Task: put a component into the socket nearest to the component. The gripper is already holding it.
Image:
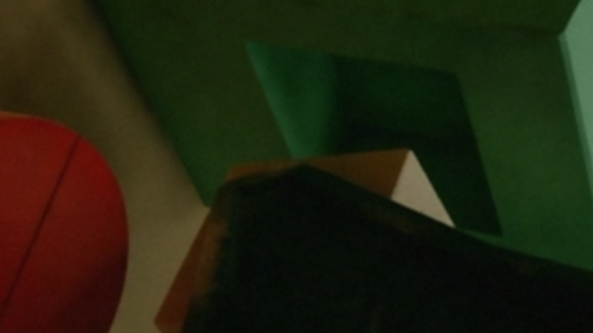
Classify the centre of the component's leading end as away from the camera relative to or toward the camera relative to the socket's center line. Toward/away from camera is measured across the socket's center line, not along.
away
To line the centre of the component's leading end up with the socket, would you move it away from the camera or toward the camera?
toward
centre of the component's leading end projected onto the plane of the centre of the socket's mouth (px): (395, 163)
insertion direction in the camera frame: [0.46, -0.67, 0.58]
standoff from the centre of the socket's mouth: 13 mm
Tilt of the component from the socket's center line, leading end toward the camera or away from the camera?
away
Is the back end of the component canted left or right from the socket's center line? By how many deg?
right, 7°
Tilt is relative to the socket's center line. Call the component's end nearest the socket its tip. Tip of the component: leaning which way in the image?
Left
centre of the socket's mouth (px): (374, 140)
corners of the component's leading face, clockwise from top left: (230, 162), (411, 145), (490, 285), (317, 289)
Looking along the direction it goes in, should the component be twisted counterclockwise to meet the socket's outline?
No.
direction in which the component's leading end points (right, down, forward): [0.32, -0.67, 0.67]
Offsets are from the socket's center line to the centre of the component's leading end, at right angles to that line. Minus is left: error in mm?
5 mm
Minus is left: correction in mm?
-5 mm
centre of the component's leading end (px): (360, 223)
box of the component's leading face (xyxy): [230, 145, 490, 289]
